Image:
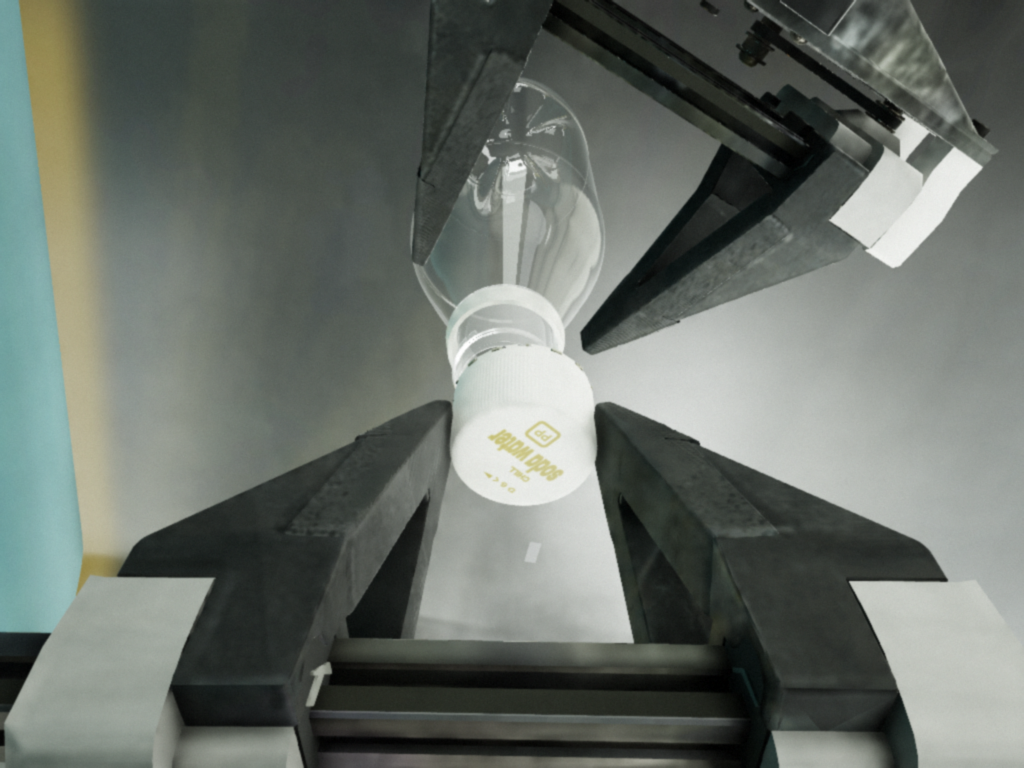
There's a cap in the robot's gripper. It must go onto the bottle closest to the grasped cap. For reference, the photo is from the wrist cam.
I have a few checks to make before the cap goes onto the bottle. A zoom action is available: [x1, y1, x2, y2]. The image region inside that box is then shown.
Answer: [410, 190, 690, 470]
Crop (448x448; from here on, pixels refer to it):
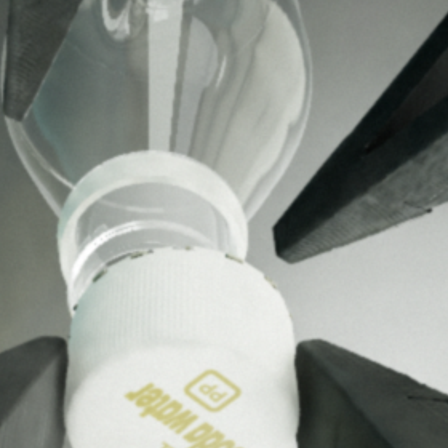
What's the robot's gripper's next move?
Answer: Swing the cap's rear end 4.9 deg toward the camera, pivoting on its leading end. Move the cap 4.5 mm left and 9.3 mm away from the camera. Then slide it straight on.
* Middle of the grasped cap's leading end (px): x=181, y=335
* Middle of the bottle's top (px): x=150, y=311
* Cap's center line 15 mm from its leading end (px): x=181, y=410
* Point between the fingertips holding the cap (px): x=181, y=348
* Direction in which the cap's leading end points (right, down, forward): [0.01, -0.62, 0.78]
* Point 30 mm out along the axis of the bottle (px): x=147, y=435
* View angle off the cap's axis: 39.7 deg
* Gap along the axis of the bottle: 19.8 mm
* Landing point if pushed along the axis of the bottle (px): x=180, y=259
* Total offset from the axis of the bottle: 10.4 mm
